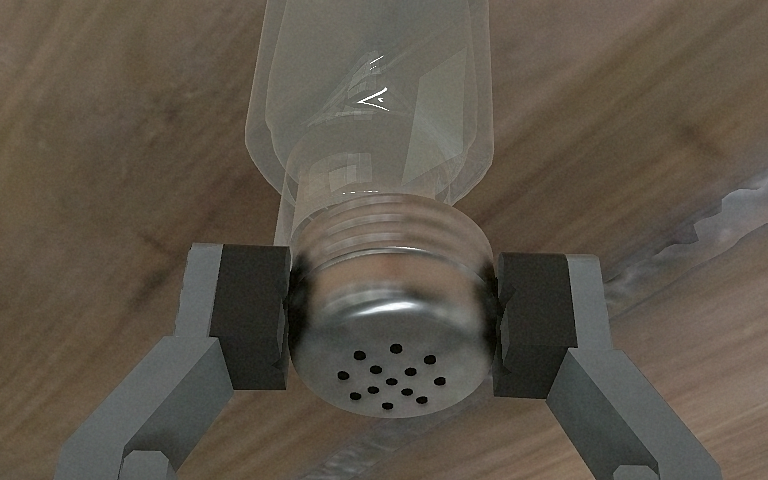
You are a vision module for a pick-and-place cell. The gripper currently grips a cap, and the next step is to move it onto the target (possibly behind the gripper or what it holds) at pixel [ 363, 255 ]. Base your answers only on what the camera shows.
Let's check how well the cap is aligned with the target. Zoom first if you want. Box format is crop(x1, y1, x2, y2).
crop(280, 40, 700, 460)
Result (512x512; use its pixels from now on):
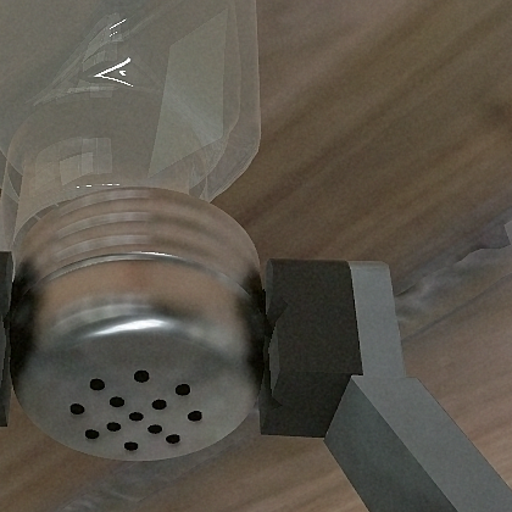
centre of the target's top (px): [101, 263]
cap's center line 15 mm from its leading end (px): [136, 366]
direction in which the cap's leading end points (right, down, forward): [0.01, -0.71, 0.70]
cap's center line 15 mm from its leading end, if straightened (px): [134, 366]
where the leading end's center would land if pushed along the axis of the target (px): [138, 252]
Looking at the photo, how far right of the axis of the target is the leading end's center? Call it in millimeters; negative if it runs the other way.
5.0
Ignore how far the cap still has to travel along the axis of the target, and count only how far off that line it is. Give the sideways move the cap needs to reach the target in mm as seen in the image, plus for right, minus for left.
-5.0 mm
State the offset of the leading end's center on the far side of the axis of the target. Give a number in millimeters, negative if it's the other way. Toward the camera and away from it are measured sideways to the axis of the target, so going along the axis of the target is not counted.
-2.4
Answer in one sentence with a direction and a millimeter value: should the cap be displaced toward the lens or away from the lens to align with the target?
It should be displaced 2.4 mm away from the lens.
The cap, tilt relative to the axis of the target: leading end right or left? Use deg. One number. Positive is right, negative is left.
-1
